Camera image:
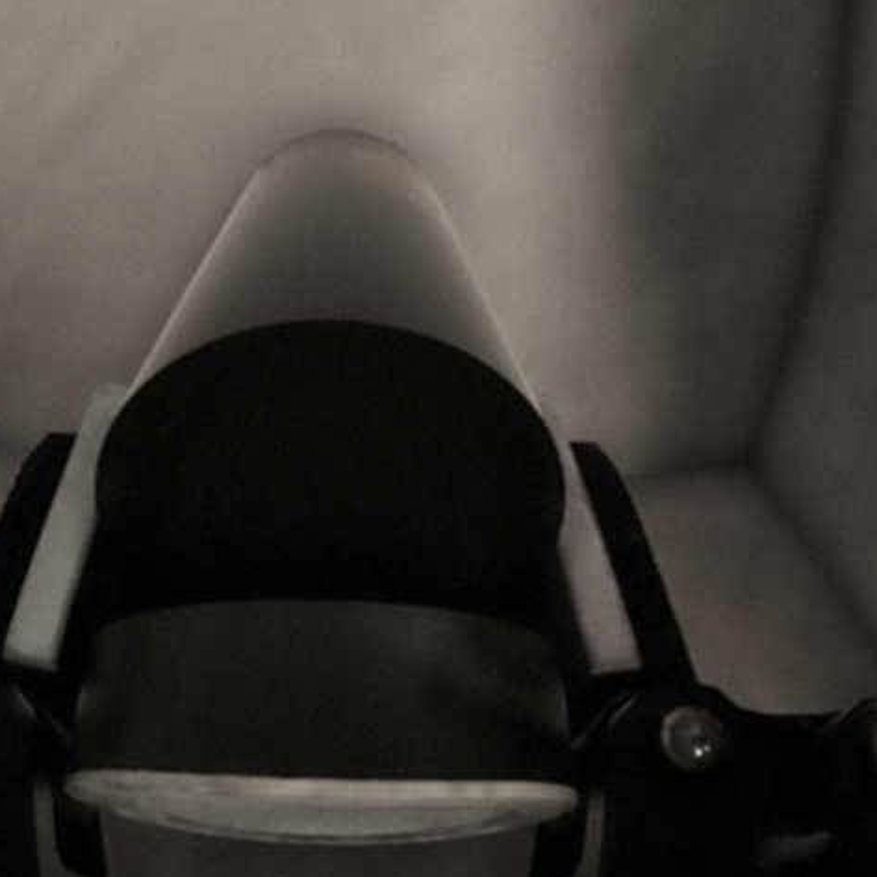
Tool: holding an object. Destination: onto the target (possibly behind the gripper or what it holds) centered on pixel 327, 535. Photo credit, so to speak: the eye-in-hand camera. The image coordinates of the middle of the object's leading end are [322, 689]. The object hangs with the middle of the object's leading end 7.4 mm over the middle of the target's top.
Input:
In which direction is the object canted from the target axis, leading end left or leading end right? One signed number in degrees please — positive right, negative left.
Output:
-1
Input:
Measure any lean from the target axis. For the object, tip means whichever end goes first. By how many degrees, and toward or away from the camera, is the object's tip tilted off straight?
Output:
18 degrees, toward the camera.
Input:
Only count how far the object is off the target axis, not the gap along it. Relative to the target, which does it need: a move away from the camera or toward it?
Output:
toward
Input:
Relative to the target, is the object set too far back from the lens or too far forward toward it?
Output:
Too far back from the lens, 13 mm.
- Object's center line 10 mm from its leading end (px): [318, 796]
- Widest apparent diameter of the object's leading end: 466 px
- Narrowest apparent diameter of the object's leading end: 137 px
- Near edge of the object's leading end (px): [329, 599]
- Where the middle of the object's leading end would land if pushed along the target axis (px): [325, 629]
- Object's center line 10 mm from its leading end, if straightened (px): [317, 785]
